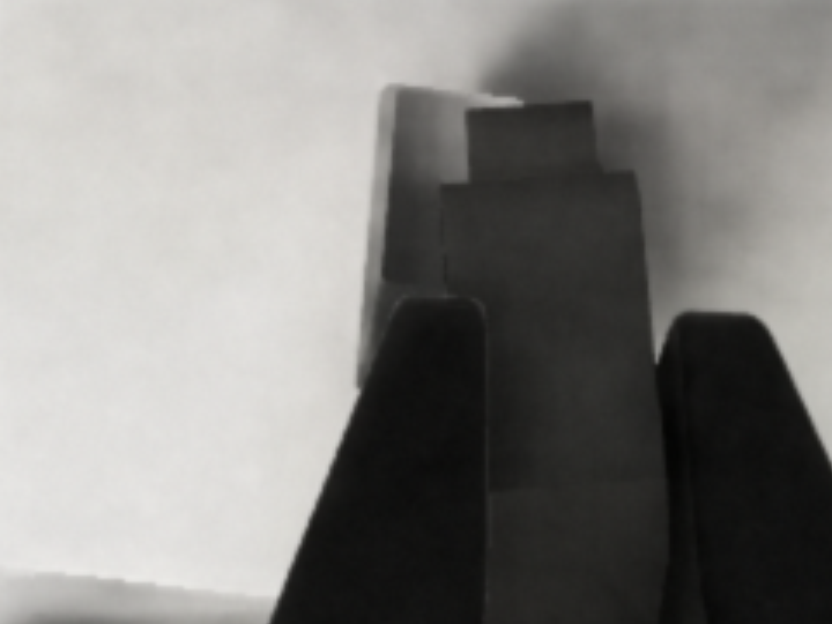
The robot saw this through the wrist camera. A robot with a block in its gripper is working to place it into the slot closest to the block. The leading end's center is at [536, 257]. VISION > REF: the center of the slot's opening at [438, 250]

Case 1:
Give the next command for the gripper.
Swing the block's back end 7° left, pivoting on its leading end. Twist it 8° clockwise, as seen from its back end. Move the block 5.2 mm left and 1.2 mm to the far side. Then guide it straight in.
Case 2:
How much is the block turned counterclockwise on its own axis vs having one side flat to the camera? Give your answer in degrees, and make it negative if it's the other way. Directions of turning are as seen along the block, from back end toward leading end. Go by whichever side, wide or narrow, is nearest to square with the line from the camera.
-2
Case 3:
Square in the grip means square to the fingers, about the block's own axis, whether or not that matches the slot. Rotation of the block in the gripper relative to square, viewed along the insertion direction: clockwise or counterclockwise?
Counterclockwise
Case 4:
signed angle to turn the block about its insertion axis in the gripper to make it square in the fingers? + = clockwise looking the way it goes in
+9°
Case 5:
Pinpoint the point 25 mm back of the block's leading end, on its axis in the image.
[567, 564]
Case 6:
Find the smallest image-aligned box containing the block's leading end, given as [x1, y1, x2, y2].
[464, 100, 603, 406]
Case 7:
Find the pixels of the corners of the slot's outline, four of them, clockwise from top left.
[381, 83], [526, 100], [492, 408], [355, 392]
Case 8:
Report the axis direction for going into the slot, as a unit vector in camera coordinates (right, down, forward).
[0.05, -0.42, 0.91]
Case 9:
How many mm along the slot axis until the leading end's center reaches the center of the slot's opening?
1.1 mm
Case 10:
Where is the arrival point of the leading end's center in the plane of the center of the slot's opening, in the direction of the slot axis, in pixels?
[537, 245]
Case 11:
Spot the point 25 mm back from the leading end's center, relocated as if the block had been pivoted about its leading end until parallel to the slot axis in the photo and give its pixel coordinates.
[498, 569]
